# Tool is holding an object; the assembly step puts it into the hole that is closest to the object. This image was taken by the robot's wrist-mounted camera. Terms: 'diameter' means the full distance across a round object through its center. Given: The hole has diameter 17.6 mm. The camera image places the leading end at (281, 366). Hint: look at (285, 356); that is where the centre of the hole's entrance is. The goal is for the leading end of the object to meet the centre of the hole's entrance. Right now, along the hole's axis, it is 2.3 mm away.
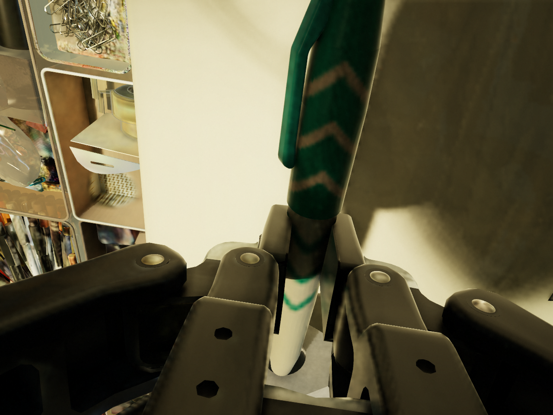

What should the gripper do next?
Tilt the object's rear end 12 degrees left and 5 degrees away from the camera, pivoting on its leading end. Move the object 2 mm right and 6 mm away from the camera. Then guide it straight in.
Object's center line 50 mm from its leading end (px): (297, 283)
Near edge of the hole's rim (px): (288, 374)
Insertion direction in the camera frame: [0.12, 0.83, 0.55]
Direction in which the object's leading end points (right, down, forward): [-0.10, 0.80, 0.59]
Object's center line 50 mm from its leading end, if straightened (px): (265, 278)
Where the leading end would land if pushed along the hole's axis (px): (281, 370)
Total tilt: 13 degrees
